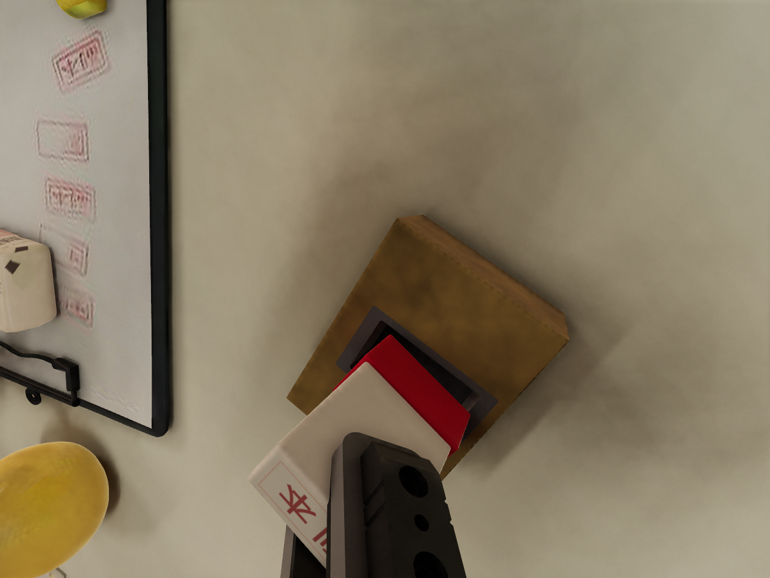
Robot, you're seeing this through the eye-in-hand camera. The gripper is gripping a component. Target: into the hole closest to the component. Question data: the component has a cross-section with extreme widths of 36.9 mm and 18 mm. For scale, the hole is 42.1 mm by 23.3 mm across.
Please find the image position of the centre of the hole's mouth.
(411, 381)

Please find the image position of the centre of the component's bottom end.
(413, 389)

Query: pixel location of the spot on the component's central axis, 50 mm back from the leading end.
(346, 481)

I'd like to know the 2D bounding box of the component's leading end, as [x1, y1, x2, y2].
[359, 333, 471, 444]

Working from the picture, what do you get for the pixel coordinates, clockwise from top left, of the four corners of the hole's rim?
(381, 319), (481, 396), (442, 442), (349, 367)

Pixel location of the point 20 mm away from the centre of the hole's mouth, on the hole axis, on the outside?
(392, 407)

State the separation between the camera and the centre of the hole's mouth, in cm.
14.8 cm

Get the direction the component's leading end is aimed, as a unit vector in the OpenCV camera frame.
[0.36, -0.20, 0.91]

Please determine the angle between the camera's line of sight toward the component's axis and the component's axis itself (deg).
31°

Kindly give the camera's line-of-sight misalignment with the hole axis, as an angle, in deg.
29°

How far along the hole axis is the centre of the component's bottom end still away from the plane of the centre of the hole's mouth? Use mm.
4.8 mm

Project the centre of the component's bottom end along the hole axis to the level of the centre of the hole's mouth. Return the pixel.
(417, 383)

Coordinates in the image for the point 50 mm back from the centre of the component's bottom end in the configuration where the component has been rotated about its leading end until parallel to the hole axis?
(350, 482)

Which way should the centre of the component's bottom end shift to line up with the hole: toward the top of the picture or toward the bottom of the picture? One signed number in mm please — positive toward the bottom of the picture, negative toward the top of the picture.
-0.5

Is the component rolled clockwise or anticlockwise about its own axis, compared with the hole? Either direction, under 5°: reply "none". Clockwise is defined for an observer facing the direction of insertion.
clockwise

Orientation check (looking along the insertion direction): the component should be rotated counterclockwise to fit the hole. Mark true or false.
True

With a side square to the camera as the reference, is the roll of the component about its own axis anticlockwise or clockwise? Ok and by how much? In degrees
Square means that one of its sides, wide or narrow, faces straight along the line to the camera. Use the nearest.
clockwise, 9°

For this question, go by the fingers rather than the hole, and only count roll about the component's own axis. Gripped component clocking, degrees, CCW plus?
-7°
